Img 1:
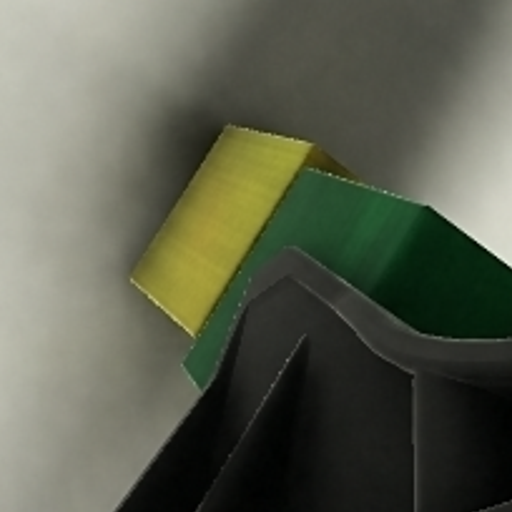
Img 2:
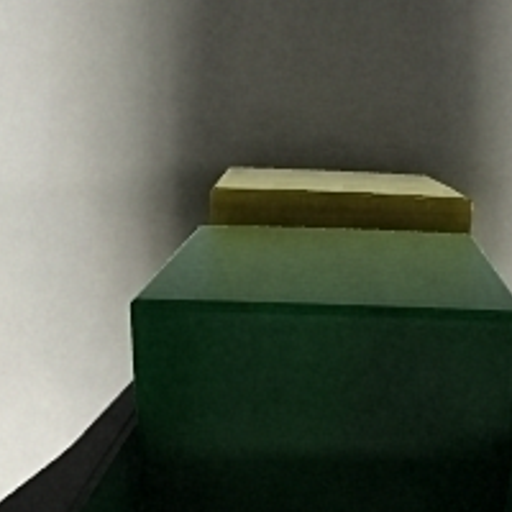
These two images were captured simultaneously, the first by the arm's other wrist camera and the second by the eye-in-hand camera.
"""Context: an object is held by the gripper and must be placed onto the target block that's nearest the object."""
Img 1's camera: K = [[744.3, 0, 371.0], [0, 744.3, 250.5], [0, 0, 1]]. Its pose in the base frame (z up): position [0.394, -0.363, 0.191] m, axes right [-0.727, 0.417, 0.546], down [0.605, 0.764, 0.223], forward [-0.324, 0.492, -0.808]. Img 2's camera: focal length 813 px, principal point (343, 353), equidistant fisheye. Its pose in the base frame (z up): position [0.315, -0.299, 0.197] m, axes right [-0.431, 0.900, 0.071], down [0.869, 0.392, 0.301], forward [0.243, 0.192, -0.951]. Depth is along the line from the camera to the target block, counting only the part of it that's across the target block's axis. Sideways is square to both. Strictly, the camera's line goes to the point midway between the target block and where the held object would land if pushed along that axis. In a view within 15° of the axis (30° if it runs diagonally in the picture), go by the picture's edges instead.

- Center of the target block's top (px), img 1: (334, 288)
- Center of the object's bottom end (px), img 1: (329, 314)
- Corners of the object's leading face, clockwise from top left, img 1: (303, 164), (455, 271), (351, 445), (178, 365)
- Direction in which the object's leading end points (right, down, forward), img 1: [-0.47, -0.22, 0.85]
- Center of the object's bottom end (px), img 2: (331, 357)
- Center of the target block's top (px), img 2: (337, 320)
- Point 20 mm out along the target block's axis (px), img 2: (344, 351)
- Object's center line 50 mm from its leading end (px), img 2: (323, 487)
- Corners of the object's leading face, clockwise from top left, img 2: (198, 224), (473, 233), (451, 477), (204, 468)
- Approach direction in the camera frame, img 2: [-0.07, -0.30, 0.95]
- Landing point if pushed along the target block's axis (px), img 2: (329, 349)
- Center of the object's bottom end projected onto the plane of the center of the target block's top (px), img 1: (318, 308)
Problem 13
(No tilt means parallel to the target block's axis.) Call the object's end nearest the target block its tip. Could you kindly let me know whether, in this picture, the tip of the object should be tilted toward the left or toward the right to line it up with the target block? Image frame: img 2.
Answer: The tip should be tilted toward the left.
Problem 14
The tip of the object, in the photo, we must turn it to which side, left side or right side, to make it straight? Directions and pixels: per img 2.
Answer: left
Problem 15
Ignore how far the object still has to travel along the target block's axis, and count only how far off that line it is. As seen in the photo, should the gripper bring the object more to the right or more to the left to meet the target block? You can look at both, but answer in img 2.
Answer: It should bring it more to the right.
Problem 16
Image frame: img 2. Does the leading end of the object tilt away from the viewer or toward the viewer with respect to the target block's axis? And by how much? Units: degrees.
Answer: Toward, 1 deg
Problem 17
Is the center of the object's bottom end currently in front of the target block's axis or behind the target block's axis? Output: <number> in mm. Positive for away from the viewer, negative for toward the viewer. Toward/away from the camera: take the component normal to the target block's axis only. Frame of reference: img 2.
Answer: +5.4
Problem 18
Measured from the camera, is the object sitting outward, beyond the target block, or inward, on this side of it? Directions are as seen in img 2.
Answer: Outward
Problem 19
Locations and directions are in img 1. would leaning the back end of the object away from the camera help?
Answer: yes
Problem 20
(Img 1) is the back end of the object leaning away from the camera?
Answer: no
